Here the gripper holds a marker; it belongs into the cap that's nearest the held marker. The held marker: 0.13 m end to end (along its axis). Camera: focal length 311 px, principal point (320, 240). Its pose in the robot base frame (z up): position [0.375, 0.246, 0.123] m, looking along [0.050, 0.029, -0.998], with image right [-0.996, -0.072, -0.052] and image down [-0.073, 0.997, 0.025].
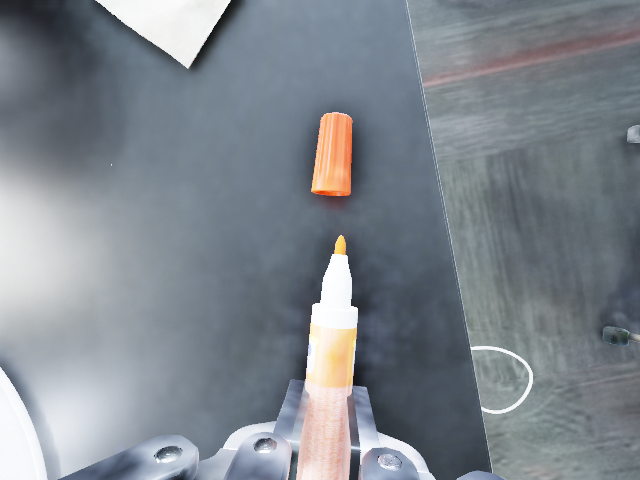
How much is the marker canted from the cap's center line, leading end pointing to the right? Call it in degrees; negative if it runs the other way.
0.4
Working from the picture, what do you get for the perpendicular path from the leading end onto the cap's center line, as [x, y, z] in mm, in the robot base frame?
[5.0, 0.0, -4.1]
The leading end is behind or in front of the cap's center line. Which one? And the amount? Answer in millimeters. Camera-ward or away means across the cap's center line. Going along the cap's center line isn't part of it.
Unclear from this view: probably between 15.0 mm in front and 2.0 mm in front. I'd look again from closer, or from another side.
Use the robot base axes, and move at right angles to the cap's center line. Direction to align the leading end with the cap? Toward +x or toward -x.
+x
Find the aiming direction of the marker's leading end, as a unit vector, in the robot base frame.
[-0.01, -0.99, -0.10]
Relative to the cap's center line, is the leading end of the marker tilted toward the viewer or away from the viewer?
away
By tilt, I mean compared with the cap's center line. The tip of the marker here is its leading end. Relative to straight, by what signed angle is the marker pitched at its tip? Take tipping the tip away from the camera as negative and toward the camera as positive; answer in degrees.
-5.8°
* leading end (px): (341, 235)
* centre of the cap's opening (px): (330, 193)
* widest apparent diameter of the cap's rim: 31 px
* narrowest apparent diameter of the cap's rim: 4 px
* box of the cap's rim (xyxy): [315, 191, 346, 195]
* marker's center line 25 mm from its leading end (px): (335, 306)
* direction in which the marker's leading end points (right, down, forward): [0.09, -0.99, 0.07]
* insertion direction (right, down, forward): [0.08, -1.00, -0.03]
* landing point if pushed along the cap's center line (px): (344, 192)
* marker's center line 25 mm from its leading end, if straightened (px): (335, 304)
